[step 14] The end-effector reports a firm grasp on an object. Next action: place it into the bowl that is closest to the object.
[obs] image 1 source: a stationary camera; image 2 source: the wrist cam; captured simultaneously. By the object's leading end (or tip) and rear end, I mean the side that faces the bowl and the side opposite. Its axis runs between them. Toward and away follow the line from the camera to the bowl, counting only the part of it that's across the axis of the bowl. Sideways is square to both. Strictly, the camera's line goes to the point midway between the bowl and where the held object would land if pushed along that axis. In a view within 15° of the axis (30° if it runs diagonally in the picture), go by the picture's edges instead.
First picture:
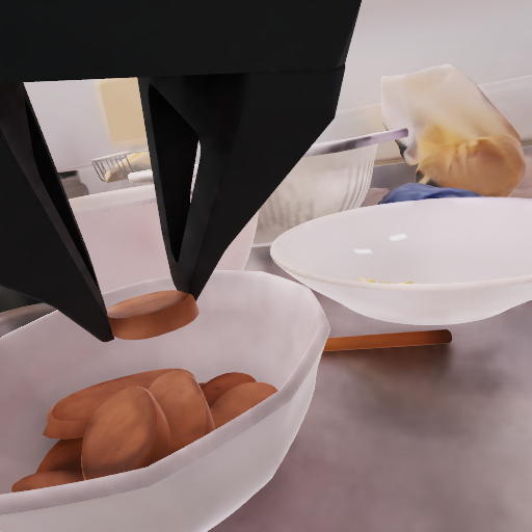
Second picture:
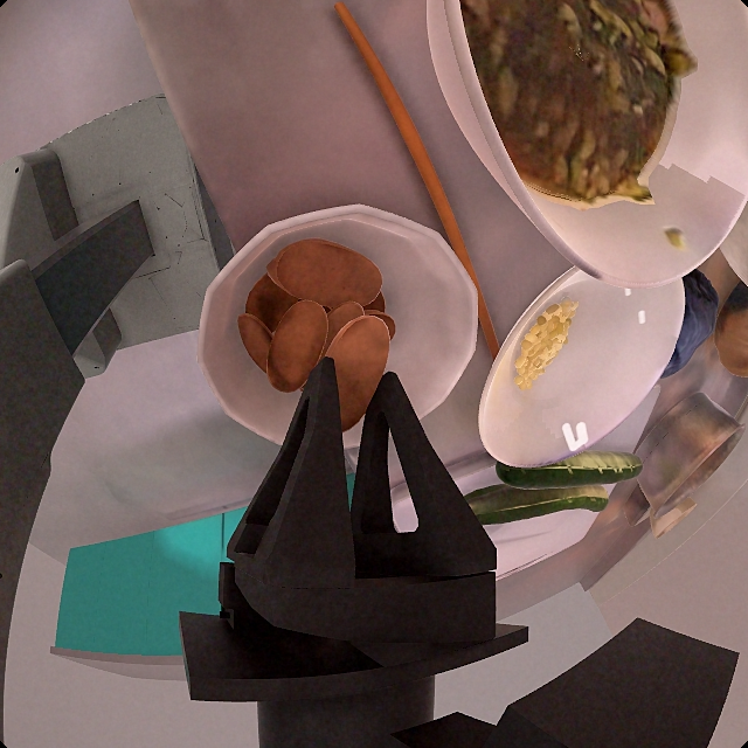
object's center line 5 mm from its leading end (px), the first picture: [146, 304]
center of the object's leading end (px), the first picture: [151, 319]
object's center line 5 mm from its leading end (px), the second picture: [350, 383]

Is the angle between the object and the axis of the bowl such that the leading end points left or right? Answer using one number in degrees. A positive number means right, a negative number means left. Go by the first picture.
1

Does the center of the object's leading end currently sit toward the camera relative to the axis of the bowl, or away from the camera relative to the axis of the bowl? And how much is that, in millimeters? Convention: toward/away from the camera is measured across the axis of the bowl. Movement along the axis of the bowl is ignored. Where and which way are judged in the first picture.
6 mm toward

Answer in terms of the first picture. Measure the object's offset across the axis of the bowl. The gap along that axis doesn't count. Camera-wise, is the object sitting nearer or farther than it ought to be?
nearer
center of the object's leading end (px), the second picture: [347, 377]
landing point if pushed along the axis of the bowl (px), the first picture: [156, 336]

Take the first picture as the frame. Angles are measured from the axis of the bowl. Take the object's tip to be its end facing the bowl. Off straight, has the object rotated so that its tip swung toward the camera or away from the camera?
Toward the camera
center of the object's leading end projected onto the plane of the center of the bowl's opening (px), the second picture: [344, 369]
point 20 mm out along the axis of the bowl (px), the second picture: [354, 387]
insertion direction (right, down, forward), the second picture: [-0.23, -0.61, 0.76]
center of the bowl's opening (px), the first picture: [143, 332]
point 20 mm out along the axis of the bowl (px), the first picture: [127, 273]
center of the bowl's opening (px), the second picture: [345, 355]

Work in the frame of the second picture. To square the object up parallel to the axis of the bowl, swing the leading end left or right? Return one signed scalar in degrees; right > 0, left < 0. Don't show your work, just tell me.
7

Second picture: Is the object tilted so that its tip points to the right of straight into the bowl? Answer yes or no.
no
